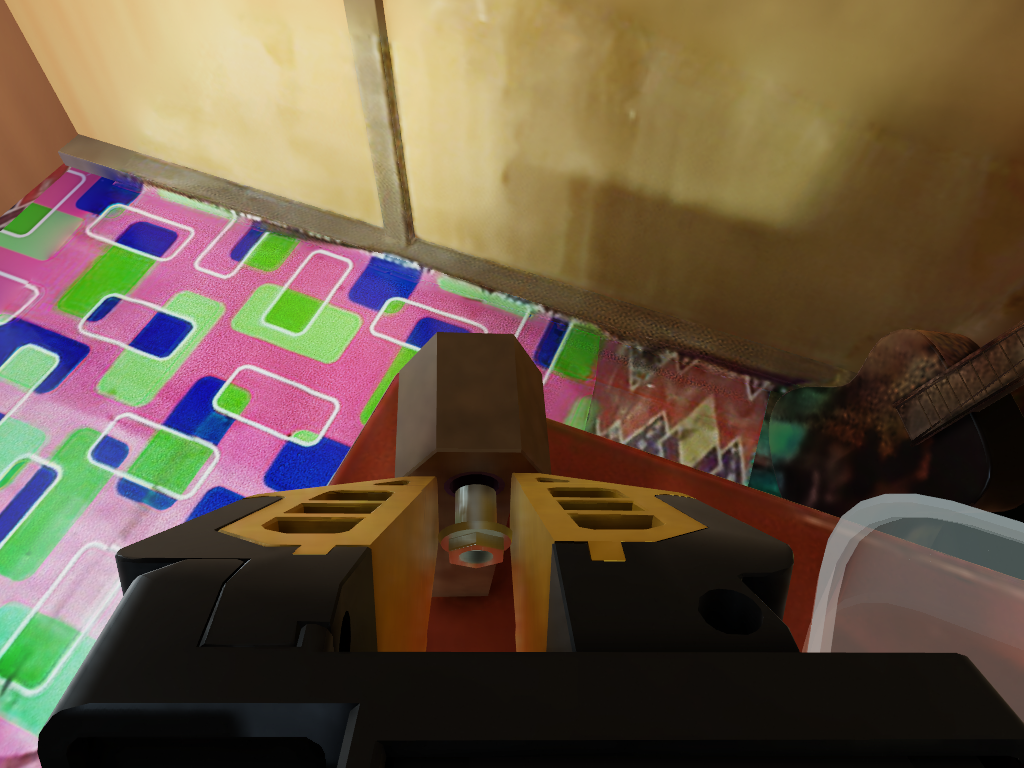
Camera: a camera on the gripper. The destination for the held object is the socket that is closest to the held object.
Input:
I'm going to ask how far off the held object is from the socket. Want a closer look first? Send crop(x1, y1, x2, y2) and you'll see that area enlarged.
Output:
crop(390, 450, 540, 600)
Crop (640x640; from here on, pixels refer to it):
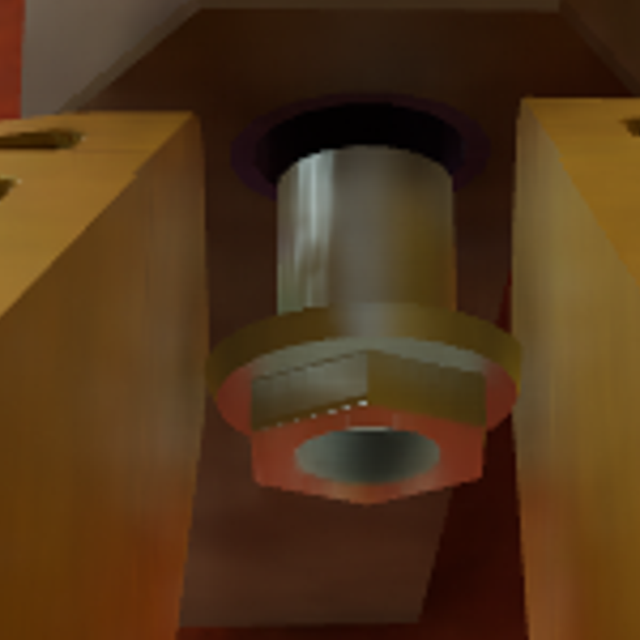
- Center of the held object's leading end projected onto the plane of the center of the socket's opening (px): (363, 127)
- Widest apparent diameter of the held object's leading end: 173 px
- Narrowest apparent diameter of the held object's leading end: 78 px
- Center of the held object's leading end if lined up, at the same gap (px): (361, 213)
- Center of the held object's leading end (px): (365, 186)
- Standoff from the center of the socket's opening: 3.0 mm
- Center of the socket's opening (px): (360, 154)
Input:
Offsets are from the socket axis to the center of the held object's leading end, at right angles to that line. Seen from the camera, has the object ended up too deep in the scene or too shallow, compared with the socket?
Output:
Too shallow
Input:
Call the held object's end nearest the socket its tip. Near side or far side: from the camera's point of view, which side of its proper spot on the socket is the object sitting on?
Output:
Near side
